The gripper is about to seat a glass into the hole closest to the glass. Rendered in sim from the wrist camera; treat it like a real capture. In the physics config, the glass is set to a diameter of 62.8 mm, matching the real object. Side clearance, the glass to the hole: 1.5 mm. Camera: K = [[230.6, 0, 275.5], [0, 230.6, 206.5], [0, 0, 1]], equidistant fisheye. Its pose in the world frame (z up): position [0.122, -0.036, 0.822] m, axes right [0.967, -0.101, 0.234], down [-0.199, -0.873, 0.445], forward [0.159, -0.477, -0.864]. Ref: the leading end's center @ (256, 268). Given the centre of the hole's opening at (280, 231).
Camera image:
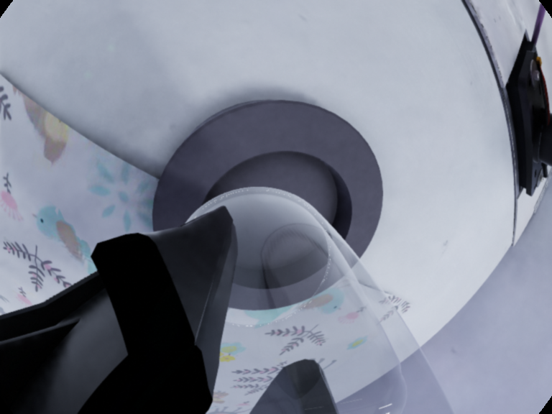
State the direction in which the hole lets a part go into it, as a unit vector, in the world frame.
[0.00, 0.00, -1.00]
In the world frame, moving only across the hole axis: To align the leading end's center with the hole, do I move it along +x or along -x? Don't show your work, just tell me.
+x
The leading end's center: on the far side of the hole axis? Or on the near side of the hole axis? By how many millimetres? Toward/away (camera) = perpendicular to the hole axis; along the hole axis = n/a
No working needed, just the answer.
far side, 5.3 mm
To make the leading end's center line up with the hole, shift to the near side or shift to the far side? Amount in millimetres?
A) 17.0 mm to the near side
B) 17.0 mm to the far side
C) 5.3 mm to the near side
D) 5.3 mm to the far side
C
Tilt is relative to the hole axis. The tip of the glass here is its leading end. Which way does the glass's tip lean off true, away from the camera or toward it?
Away
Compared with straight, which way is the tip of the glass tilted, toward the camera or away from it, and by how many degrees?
Away from the camera, 11°
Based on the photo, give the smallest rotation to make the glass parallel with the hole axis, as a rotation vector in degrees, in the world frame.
[12, 0, 0]
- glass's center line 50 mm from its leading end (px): (289, 383)
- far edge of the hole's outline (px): (294, 283)
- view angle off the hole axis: 36°
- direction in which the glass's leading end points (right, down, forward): [-0.21, -0.26, 0.94]
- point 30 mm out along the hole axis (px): (304, 284)
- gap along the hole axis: 10.3 mm
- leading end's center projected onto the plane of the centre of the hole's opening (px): (252, 252)
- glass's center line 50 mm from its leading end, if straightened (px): (293, 397)
